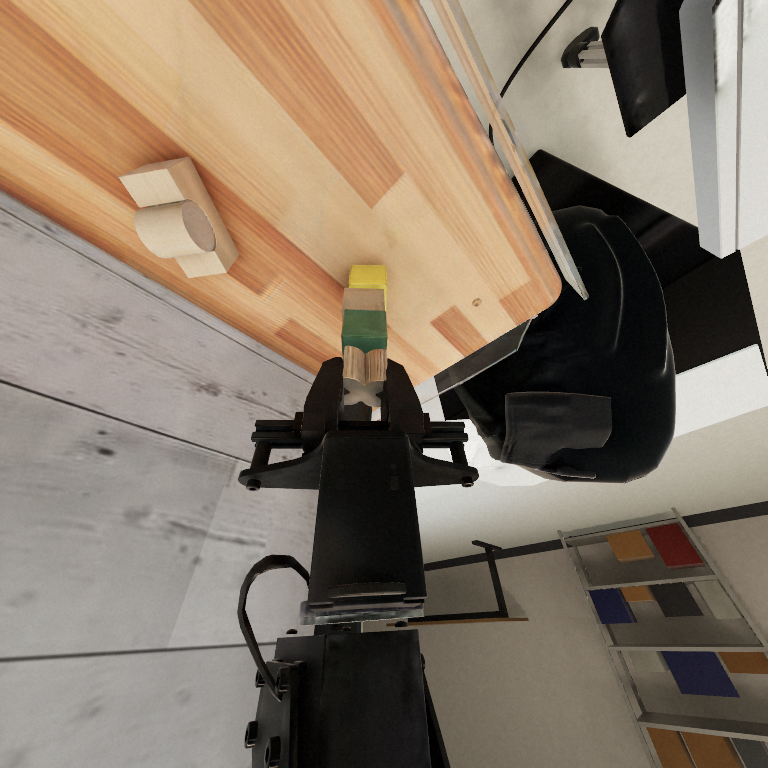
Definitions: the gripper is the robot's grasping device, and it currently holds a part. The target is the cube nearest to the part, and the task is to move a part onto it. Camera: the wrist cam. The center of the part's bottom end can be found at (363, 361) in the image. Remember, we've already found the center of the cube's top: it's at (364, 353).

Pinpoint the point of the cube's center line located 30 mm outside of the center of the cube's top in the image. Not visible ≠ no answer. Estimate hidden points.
(363, 389)

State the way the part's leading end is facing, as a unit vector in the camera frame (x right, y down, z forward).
[-0.03, -0.76, 0.65]

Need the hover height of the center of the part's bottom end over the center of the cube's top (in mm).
13.2 mm

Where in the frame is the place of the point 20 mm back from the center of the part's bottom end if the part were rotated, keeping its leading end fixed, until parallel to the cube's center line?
(362, 387)

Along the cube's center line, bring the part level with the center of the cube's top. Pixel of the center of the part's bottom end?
(364, 347)

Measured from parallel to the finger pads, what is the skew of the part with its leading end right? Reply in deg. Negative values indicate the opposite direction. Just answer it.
1

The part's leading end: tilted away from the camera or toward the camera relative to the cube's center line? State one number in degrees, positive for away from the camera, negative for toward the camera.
-1

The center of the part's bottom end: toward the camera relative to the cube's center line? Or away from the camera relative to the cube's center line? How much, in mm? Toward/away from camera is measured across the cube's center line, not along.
Toward, 5.6 mm

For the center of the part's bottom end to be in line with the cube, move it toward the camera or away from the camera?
Away

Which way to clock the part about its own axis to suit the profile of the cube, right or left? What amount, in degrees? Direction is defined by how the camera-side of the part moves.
Left, 6 deg

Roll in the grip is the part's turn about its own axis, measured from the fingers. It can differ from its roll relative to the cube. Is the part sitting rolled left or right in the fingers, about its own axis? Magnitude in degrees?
Right, 4 deg
